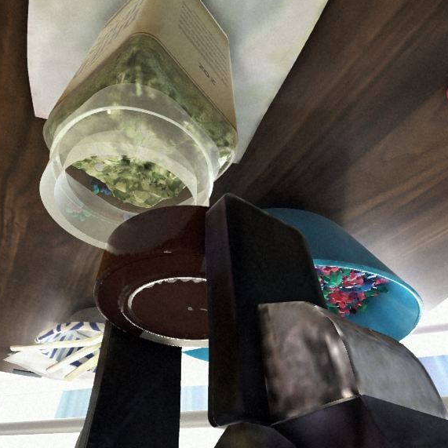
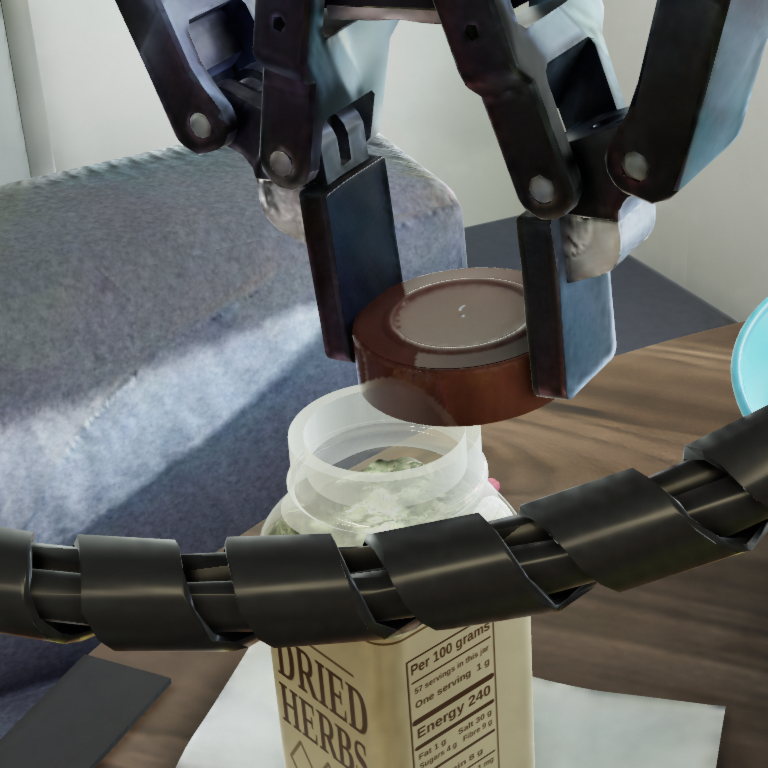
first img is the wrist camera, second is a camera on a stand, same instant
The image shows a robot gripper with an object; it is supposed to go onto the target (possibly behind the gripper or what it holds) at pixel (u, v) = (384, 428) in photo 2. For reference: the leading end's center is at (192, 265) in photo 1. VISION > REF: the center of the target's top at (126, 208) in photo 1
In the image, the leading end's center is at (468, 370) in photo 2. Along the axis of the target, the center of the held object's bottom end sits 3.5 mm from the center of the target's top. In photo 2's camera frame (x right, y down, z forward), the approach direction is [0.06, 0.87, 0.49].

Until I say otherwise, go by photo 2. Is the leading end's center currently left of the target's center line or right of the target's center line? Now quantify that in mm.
right, 17.2 mm
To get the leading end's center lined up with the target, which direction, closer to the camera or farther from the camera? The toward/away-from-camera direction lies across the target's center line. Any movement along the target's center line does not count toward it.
closer
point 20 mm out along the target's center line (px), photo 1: (106, 289)
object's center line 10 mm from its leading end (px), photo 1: (190, 300)
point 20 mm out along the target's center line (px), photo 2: (378, 337)
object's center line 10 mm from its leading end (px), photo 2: (464, 325)
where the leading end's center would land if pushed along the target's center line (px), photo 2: (469, 385)
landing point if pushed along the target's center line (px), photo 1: (192, 253)
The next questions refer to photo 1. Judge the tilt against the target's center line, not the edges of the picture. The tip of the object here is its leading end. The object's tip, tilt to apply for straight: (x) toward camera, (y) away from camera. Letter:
x
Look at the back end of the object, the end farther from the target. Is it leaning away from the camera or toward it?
Toward it
